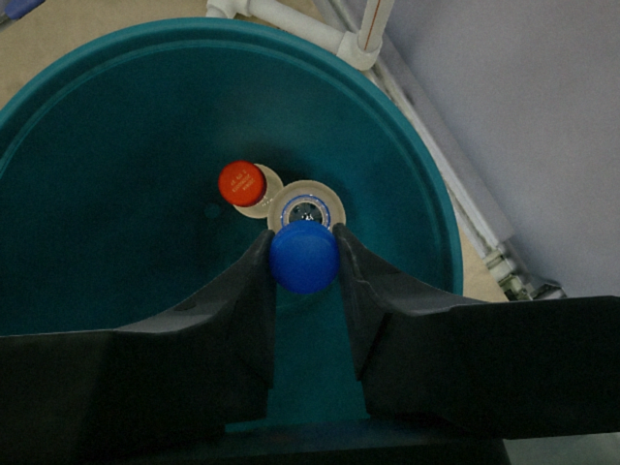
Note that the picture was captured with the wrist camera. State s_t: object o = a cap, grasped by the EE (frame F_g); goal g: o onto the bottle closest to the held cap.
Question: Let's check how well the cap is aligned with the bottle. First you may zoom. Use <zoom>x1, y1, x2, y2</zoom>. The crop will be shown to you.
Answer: <zoom>220, 170, 390, 340</zoom>
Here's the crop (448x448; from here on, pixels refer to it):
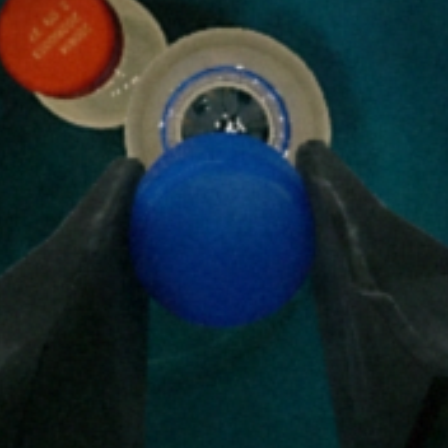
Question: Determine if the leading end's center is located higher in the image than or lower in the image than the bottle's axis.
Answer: Lower
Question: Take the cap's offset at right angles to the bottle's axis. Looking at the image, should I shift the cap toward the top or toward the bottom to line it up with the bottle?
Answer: Shift it toward the top of the image.
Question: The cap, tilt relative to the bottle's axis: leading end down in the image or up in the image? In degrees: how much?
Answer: 13° up
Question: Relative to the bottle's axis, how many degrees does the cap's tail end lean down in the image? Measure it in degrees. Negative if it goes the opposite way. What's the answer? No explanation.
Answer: +13
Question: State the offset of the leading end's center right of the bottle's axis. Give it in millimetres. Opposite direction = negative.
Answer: 0
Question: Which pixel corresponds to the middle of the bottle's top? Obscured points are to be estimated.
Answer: (224, 130)
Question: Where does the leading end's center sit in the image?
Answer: (221, 218)
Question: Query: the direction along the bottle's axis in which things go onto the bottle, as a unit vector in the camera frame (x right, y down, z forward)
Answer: [0.00, -0.04, 1.00]
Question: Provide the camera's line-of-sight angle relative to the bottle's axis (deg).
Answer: 1
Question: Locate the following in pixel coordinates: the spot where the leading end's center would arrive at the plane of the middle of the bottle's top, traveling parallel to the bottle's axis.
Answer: (224, 199)
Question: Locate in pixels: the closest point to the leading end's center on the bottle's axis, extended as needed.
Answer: (221, 128)
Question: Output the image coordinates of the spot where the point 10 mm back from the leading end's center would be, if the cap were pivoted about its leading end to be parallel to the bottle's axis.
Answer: (220, 224)
